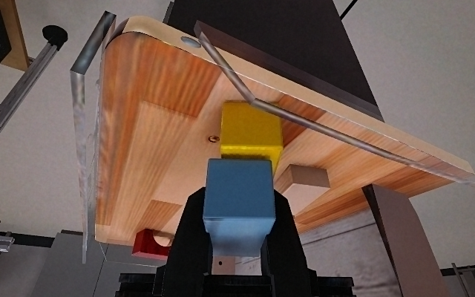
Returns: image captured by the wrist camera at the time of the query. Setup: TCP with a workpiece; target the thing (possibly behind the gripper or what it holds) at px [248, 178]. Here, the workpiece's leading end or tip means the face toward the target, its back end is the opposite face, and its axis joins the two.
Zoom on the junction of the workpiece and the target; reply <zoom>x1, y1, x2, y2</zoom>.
<zoom>130, 100, 310, 280</zoom>
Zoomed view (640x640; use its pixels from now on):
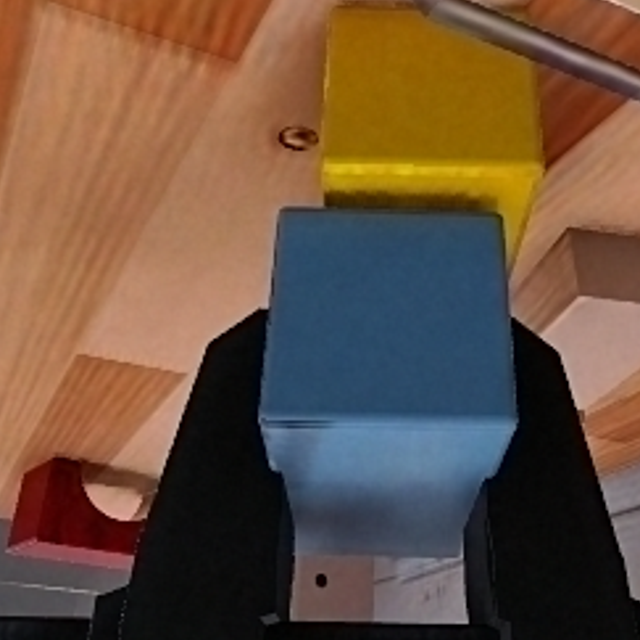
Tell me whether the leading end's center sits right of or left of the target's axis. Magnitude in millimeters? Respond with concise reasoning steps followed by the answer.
Leading end at (383, 315), target at (420, 278)
Gap along the axis ≈ 3.8 mm
Pushed straight on, it lands at (384, 292)
Its miss has a component of 35.9 px left
Scale that way ≈ 6.43 px/mm
Offset = 35.9 / 6.43 = 5.6 mm
Final answer: left, 5.6 mm
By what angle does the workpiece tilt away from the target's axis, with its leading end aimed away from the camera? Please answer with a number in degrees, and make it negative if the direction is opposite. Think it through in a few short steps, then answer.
Leading end at (383, 315)
20 mm back along its center line: (382, 442)
If it were straight, that would be at (381, 444)
The difference has a component of 1.9 px toward the camera
At about 2.12 px/mm, that's 1.9 / 2.12 = 0.9 mm
Its back end leans asin(0.9 / 20) = 3° that way, so its leading end points away from the camera
Final answer: 3
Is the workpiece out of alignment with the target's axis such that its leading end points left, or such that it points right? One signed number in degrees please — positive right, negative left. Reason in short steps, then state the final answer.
Leading end at (383, 315)
20 mm back along its center line: (382, 442)
If it were straight, that would be at (381, 444)
The difference has a component of 0.9 px right
At about 7.03 px/mm, that's 0.9 / 7.03 = 0.1 mm
Its back end leans asin(0.1 / 20) = 0° that way
Final answer: 0
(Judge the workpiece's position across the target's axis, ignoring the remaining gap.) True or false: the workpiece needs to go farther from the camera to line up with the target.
False
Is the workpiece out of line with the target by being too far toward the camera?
No
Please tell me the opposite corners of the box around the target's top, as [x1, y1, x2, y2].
[316, 165, 549, 355]
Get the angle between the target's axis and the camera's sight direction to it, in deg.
63°
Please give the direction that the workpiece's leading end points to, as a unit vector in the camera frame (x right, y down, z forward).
[0.01, -0.80, 0.60]
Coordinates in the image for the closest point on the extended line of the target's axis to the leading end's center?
(420, 301)
